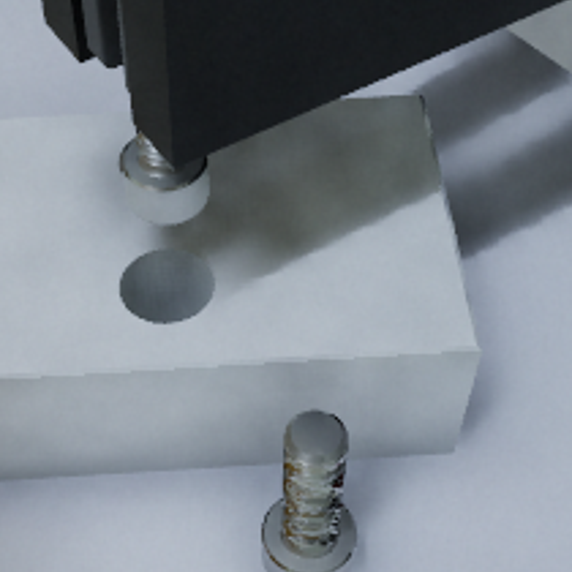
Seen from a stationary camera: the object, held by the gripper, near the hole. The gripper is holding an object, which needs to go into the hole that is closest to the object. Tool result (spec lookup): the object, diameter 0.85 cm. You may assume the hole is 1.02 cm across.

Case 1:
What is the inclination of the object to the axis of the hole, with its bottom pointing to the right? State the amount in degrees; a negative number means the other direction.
0
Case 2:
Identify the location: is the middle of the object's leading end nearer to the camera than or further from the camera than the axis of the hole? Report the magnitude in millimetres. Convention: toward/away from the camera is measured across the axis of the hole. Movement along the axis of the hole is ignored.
further, 5 mm
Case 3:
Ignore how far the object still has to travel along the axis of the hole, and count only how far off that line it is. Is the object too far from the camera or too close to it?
Too far from the camera, by 5 mm.
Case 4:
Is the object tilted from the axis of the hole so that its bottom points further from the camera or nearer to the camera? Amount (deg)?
further, 1 degree
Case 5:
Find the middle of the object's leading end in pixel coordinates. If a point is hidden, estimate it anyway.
(167, 196)
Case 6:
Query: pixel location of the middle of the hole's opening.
(166, 285)
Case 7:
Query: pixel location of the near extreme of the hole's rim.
(170, 323)
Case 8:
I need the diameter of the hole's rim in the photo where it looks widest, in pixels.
96 px
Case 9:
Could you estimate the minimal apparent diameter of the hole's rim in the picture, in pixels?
74 px
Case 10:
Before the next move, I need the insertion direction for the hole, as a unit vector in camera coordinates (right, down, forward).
[0.03, 0.57, 0.82]
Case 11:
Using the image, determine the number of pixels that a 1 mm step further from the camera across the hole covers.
7.3
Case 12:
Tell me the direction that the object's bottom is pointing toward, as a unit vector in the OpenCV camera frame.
[0.03, 0.55, 0.83]
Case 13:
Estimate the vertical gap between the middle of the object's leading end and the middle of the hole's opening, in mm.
9 mm
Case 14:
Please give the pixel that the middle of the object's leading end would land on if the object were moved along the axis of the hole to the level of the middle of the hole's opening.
(173, 251)
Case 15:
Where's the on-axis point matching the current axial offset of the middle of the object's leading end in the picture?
(160, 230)
